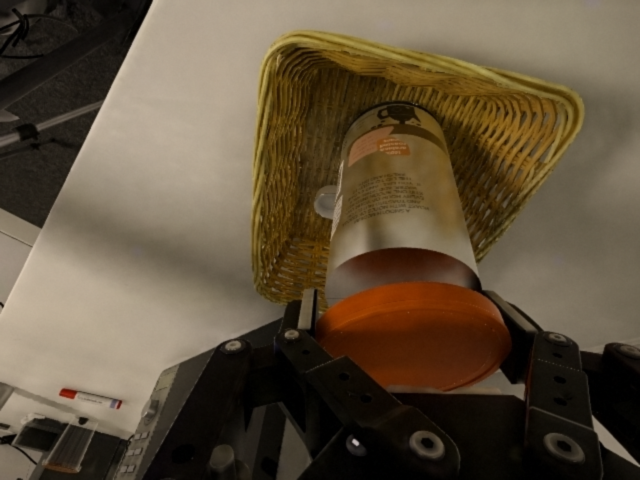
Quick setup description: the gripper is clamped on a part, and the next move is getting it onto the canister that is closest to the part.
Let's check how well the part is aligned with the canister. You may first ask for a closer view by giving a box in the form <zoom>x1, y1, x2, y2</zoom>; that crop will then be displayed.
<zoom>280, 100, 630, 450</zoom>
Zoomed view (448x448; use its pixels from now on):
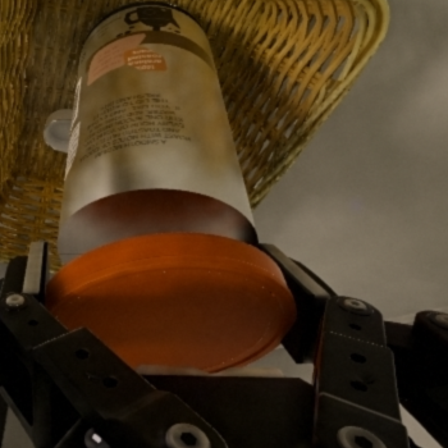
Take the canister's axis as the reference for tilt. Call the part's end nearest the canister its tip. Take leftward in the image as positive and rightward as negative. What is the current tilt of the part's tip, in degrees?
7°
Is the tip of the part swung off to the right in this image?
No.
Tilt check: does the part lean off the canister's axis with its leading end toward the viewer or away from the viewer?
Away
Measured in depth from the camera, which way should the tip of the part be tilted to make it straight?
Toward the camera
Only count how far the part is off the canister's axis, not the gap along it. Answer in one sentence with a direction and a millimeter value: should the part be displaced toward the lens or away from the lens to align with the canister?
It should be displaced 7.5 mm away from the lens.
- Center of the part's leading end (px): (157, 307)
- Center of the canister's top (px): (153, 253)
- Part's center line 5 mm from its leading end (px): (160, 322)
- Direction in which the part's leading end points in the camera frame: [0.00, -0.69, 0.72]
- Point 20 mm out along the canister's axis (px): (155, 302)
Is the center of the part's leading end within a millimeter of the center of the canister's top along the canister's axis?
No
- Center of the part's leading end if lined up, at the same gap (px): (156, 318)
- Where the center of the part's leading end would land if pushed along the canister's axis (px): (154, 241)
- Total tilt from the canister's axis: 7°
